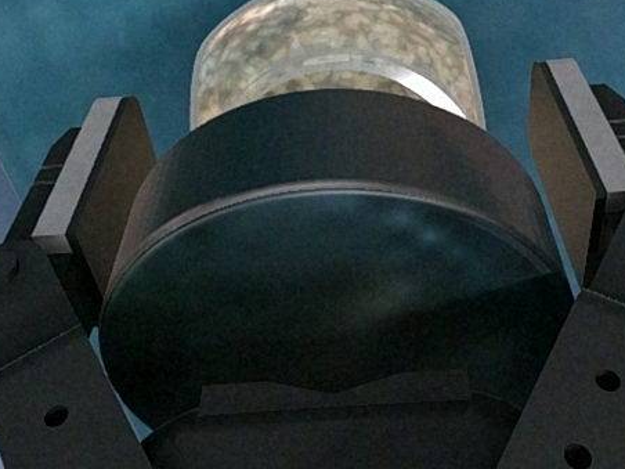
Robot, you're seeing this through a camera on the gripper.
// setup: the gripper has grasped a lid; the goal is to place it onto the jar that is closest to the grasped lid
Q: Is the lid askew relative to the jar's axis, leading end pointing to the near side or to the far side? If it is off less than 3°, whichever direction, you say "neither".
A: Near side
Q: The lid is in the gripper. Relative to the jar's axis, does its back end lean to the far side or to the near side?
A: Far side
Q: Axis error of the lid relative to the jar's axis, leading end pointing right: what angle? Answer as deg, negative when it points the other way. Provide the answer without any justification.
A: -1
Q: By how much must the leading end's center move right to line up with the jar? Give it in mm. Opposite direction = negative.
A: 0.5
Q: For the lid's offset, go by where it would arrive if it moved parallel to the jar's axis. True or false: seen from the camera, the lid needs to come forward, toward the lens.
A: False
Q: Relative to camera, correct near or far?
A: Far
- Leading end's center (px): [338, 255]
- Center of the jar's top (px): [342, 203]
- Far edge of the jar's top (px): [339, 347]
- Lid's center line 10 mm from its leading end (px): [338, 307]
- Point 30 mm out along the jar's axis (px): [341, 256]
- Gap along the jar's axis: 31.3 mm
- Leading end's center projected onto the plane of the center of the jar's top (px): [339, 200]
